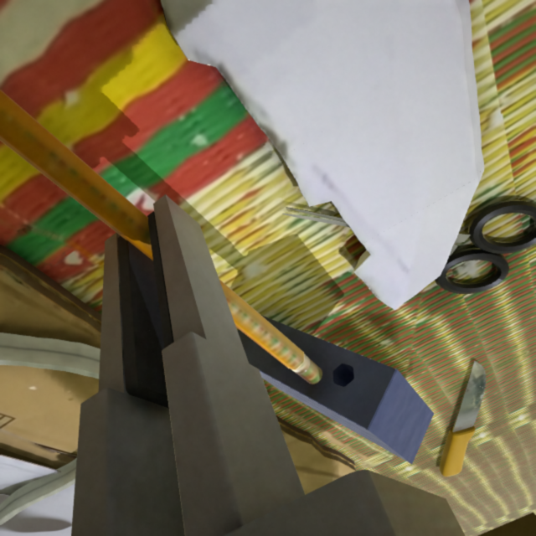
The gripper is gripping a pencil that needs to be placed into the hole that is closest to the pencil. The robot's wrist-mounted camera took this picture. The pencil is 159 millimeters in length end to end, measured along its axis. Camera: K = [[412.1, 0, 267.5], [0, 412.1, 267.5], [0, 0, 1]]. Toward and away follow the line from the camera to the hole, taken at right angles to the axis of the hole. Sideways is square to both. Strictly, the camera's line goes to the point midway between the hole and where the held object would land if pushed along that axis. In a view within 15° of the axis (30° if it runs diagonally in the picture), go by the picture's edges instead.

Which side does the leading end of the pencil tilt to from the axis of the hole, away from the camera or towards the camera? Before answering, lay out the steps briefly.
If it were straight, the pencil would be seen about 34° from end-on
It's seen about 40° from end-on
Its back end leans 40 - 34 = 6° away from the camera, so its leading end points towards the camera
Answer: towards
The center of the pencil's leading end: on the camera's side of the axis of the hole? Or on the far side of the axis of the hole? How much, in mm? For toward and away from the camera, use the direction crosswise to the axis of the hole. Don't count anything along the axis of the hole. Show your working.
Leading end at (315,376), hole at (343,374)
Gap along the axis ≈ 3.5 mm
Pushed straight in, it lands at (319,379)
Its miss has a component of 14.9 px away from the camera
Scale that way ≈ 2.35 px/mm
Offset = 14.9 / 2.35 = 6.3 mm
Answer: 6.3 mm to the far side
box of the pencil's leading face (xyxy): [307, 368, 323, 385]
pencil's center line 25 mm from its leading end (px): (277,345)
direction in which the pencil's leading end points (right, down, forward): [0.58, 0.57, 0.58]
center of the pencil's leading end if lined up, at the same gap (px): (339,371)
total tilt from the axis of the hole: 6°
